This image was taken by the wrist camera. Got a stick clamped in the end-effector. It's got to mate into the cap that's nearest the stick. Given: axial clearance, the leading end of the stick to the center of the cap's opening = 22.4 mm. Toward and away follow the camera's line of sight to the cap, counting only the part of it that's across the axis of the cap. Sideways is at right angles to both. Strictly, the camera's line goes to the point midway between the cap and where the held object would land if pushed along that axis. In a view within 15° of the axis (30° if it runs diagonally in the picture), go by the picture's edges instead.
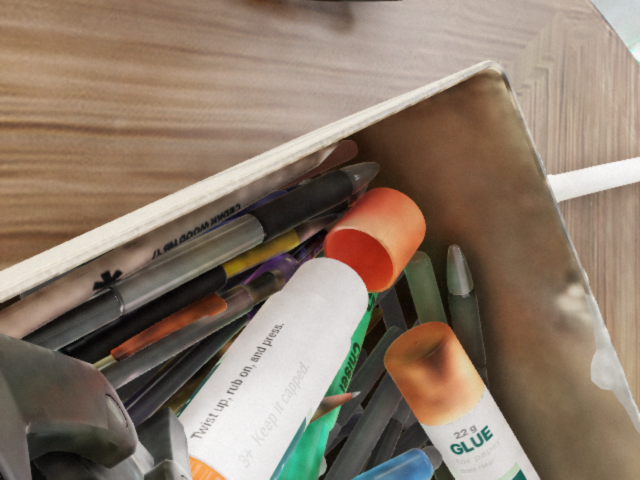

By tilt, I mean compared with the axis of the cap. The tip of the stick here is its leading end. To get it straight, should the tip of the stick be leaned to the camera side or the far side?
Lean it 10.3° to the camera side.

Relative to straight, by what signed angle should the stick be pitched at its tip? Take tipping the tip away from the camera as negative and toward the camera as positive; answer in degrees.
+10.3°

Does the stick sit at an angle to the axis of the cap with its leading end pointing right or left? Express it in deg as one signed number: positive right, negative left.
-2.9

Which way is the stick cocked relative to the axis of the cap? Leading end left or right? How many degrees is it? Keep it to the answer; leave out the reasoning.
2.9° left

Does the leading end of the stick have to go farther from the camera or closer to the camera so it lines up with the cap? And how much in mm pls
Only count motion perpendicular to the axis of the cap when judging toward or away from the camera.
5.3 mm farther

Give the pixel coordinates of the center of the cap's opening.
(359, 260)

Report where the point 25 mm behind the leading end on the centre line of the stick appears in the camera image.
(296, 342)

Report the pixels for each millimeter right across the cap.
3.1

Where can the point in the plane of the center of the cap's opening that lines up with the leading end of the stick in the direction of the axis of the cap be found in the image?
(364, 249)

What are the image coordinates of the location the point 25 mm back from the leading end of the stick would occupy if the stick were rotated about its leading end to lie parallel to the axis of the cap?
(286, 347)
